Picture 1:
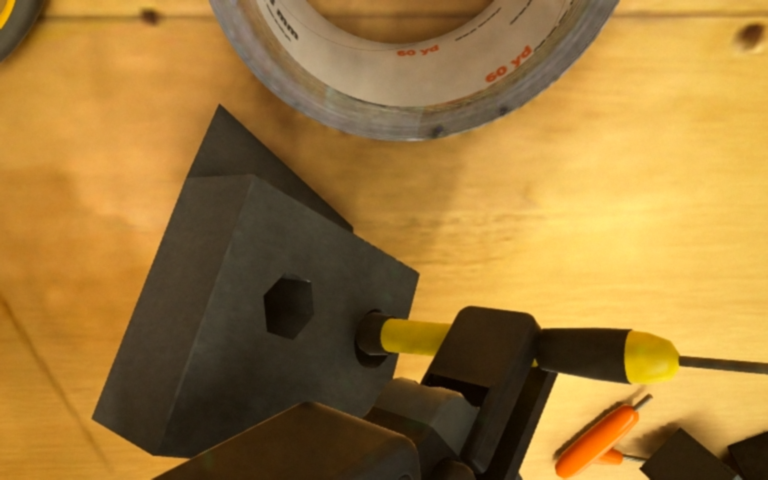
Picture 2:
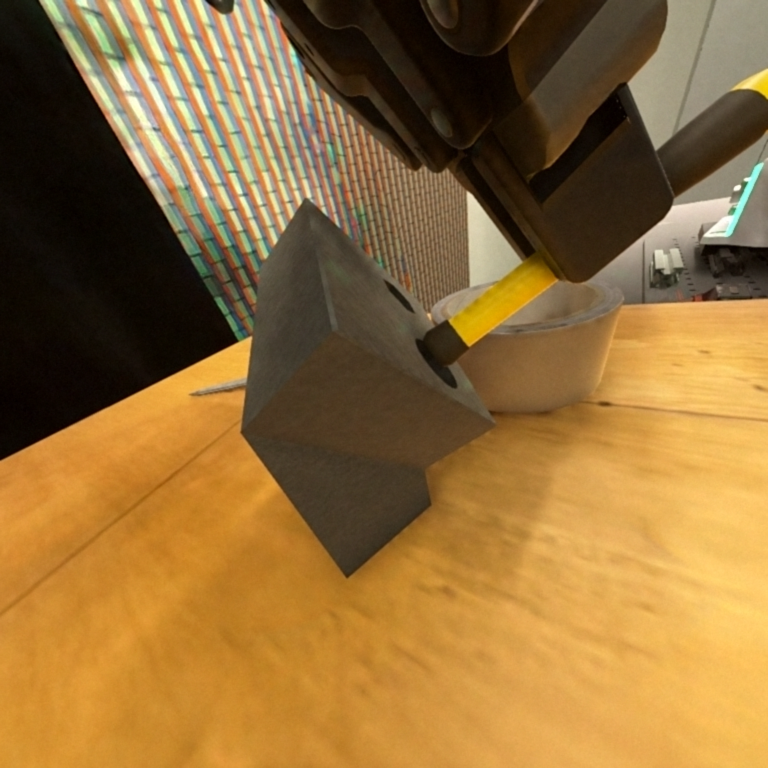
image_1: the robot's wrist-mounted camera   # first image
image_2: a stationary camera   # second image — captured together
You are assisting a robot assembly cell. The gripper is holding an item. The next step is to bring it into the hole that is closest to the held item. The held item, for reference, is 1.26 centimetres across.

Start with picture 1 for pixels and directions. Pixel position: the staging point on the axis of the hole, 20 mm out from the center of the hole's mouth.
(427, 349)
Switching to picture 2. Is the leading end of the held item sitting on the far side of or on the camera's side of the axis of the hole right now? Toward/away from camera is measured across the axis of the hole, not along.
far side
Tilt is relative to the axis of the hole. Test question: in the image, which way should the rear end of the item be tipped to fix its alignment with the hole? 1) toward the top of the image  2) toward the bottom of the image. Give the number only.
1
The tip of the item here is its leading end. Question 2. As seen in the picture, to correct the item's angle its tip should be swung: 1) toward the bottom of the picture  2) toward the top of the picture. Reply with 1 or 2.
1
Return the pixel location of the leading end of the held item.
(433, 352)
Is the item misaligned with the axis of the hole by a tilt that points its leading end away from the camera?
no
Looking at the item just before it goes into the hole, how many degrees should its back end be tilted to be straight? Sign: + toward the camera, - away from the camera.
+4°
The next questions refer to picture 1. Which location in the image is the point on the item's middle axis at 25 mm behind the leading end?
(436, 339)
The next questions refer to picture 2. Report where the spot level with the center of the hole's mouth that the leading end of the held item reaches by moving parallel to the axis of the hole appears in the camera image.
(432, 353)
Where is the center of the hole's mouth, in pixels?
(436, 362)
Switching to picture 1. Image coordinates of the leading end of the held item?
(367, 333)
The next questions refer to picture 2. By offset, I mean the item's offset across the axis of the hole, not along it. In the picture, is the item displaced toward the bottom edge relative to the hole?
No
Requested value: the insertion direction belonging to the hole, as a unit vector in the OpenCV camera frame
[-0.69, 0.59, 0.41]
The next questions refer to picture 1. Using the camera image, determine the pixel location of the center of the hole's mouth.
(374, 338)
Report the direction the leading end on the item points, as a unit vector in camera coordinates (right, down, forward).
[-0.78, 0.04, 0.63]
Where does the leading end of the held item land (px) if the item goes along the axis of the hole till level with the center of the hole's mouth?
(366, 332)
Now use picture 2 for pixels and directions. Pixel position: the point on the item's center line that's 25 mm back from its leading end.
(508, 295)
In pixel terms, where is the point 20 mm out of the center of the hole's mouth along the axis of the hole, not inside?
(496, 314)
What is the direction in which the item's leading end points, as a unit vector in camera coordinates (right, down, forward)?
[-0.74, 0.58, 0.34]
